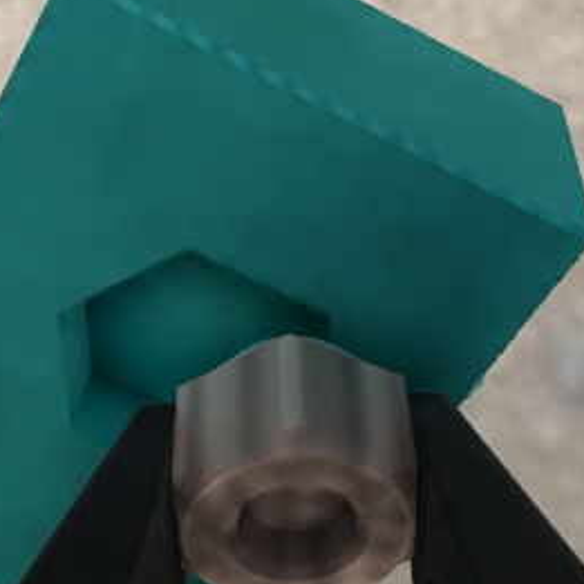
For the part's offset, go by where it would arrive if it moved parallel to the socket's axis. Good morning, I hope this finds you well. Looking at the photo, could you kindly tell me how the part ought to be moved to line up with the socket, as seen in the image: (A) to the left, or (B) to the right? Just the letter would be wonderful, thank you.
A
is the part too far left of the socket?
no
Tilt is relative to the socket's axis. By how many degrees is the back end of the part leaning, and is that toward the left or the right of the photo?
6°, toward the right.
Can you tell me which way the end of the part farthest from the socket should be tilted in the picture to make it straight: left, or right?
Left
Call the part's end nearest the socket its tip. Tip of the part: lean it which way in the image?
Right
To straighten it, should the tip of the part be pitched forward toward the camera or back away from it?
The tip should be pitched back away from the camera.
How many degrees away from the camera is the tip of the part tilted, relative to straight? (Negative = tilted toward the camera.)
-4°
